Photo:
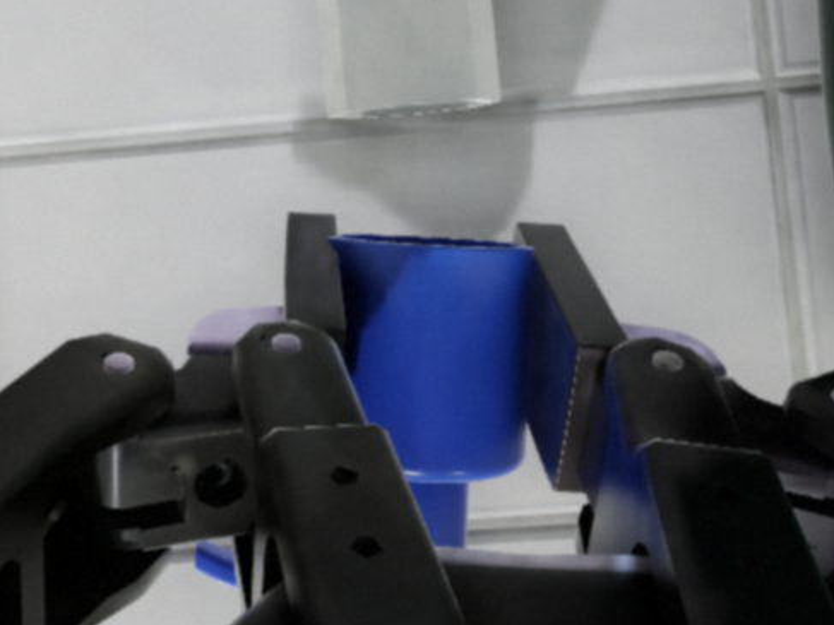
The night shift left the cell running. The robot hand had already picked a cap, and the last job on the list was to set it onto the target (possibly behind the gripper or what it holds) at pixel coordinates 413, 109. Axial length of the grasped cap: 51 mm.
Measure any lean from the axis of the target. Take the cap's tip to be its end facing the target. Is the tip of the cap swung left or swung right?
It's swung right.

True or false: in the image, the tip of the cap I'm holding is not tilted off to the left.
True

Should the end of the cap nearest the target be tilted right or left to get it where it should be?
left
